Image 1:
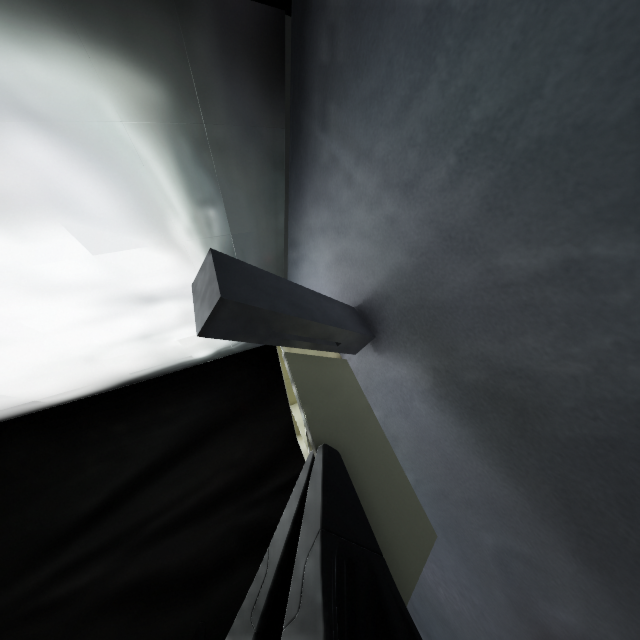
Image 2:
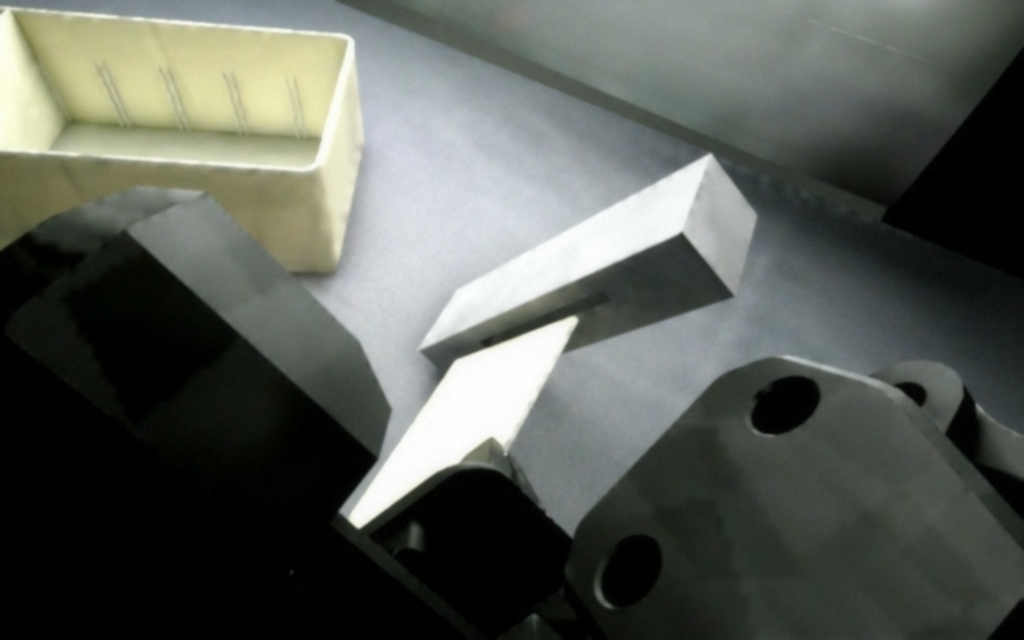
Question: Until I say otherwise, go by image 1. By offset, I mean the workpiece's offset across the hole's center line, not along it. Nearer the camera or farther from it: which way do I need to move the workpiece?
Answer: Nearer the camera.
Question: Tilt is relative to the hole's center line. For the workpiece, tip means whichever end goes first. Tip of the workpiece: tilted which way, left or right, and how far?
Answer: 3° to the right
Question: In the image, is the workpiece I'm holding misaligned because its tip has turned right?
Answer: Yes
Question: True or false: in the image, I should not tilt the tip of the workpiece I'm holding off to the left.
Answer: False
